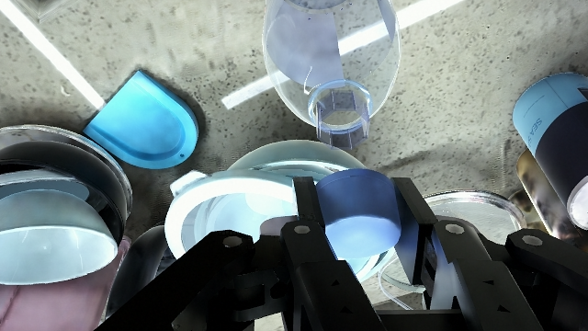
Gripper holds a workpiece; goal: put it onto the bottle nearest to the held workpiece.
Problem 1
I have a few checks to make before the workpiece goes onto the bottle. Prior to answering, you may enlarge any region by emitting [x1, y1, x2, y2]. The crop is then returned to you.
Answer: [260, 0, 500, 240]
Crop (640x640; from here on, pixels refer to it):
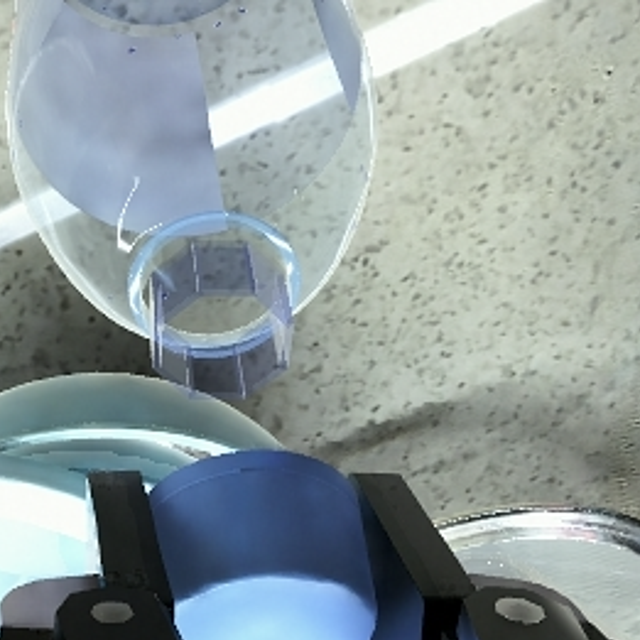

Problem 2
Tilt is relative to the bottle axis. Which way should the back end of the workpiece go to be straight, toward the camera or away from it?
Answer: Toward the camera, by 10°.

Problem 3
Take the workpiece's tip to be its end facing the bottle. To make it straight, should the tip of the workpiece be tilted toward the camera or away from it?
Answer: The tip should be tilted 10° away from the camera.

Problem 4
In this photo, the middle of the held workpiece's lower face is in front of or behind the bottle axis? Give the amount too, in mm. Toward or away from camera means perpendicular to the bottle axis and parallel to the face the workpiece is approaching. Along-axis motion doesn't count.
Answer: in front, 7 mm

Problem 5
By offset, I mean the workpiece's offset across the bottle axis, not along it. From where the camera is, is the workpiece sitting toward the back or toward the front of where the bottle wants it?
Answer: front
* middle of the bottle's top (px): (222, 346)
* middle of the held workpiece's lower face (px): (246, 518)
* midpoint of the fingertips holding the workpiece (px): (238, 536)
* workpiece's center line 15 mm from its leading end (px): (258, 613)
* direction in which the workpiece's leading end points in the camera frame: [-0.02, -0.77, 0.63]
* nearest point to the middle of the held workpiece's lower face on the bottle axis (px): (252, 552)
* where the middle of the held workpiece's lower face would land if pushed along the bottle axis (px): (217, 314)
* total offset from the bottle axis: 7 mm
